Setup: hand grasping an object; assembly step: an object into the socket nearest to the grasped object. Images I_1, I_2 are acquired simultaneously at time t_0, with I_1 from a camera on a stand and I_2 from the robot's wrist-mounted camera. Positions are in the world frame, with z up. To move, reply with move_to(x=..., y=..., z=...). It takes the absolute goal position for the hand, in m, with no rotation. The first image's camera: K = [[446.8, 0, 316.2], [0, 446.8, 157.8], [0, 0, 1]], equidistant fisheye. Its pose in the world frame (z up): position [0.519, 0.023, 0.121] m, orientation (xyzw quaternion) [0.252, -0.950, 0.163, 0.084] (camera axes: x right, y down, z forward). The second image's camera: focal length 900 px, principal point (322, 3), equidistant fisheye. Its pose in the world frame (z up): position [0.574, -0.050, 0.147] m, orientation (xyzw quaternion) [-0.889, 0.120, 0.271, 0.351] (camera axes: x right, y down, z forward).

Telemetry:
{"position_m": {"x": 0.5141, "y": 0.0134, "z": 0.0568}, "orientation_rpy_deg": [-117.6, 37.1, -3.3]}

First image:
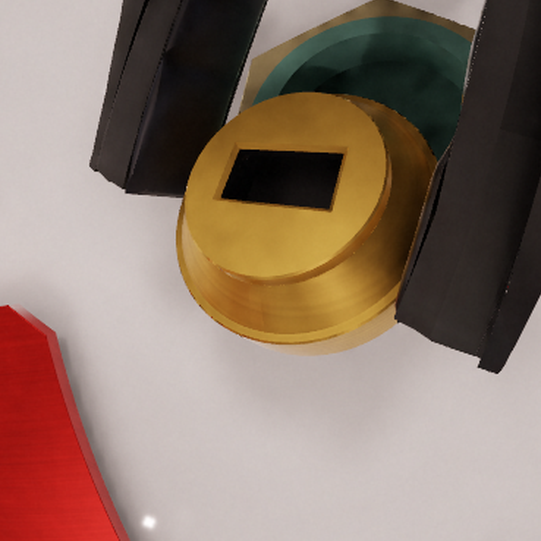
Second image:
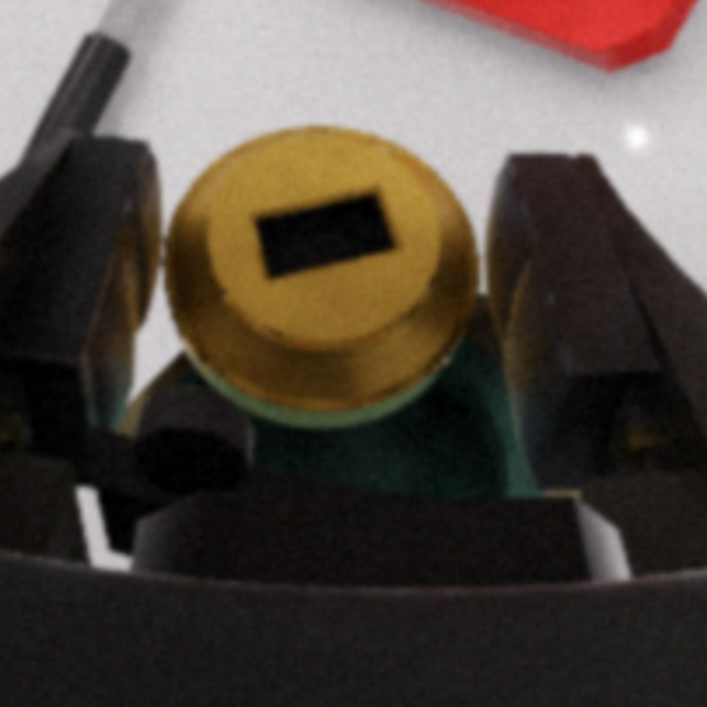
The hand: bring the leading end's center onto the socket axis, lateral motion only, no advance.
move_to(x=0.5166, y=-0.0134, z=0.0567)
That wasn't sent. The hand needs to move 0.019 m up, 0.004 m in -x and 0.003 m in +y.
move_to(x=0.5101, y=0.0164, z=0.0758)
